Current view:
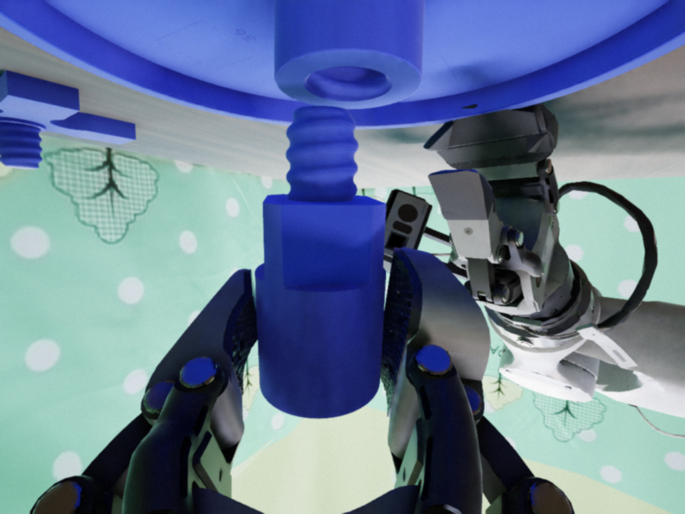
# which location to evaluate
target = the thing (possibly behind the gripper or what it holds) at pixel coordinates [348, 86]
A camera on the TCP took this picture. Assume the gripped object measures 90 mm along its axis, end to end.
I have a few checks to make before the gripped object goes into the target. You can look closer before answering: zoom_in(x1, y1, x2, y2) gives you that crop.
zoom_in(100, 0, 500, 400)
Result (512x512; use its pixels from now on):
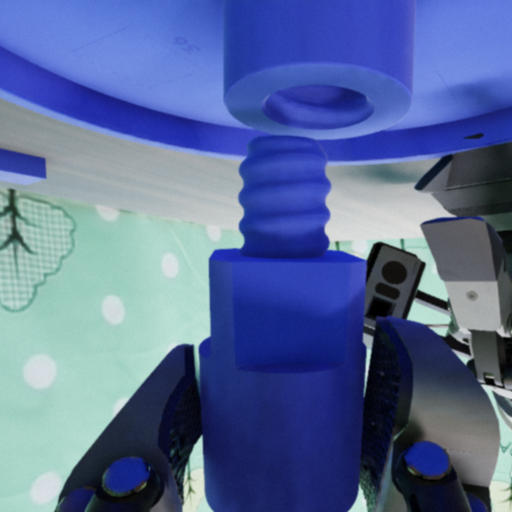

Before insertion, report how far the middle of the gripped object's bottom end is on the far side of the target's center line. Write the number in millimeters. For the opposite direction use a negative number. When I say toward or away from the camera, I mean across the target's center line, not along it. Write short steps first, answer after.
Leading end at [285, 141], target at [318, 110]
Gap along the axis ≈ 7.7 mm
Pushed straight in, it lands at [285, 106]
Its miss has a component of 3.2 px closer to the camera
Scale that way ≈ 1.7 px/mm
Offset = 3.2 / 1.7 = 1.9 mm
Answer: -1.9

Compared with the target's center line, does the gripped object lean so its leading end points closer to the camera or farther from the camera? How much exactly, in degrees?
closer, 9 deg

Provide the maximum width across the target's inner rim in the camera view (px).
110 px

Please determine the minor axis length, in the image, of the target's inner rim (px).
43 px

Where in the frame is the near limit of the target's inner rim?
[321, 86]

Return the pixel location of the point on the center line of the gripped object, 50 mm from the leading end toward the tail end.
[283, 346]

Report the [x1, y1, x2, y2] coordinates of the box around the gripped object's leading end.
[246, 134, 322, 146]

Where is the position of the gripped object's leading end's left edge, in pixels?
[246, 140]

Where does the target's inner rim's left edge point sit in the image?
[263, 109]

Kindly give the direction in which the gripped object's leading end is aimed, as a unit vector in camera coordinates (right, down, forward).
[0.02, -0.97, -0.25]

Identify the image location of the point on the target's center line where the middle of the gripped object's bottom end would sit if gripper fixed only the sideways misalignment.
[317, 144]
